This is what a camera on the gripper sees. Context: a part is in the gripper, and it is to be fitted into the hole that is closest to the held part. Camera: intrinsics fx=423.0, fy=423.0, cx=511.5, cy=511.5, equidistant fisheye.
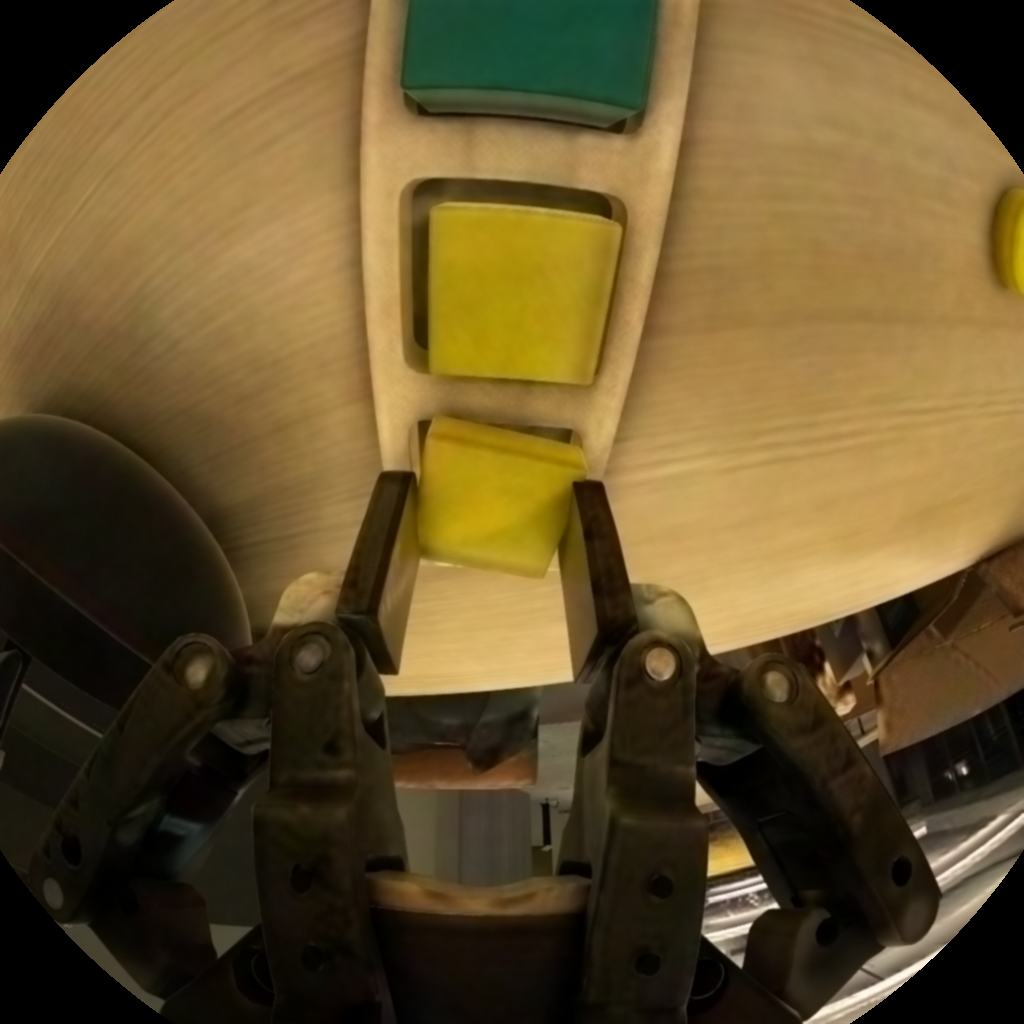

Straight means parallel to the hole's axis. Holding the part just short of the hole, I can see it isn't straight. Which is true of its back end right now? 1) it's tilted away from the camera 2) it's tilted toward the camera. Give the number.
2

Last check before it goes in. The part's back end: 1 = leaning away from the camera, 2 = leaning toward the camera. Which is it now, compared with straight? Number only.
2

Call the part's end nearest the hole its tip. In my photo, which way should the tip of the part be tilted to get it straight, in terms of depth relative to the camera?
Toward the camera

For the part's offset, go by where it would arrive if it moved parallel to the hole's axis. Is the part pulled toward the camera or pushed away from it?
pulled

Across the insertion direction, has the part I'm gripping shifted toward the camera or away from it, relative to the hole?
It has shifted toward the camera.

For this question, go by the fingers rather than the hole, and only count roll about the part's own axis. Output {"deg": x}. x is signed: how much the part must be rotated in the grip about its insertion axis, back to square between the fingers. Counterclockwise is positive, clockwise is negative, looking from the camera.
{"deg": 11}

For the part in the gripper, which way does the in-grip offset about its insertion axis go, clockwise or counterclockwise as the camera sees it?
clockwise

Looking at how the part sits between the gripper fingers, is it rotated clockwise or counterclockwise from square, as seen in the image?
Clockwise

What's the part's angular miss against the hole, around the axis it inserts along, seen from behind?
9 degrees clockwise
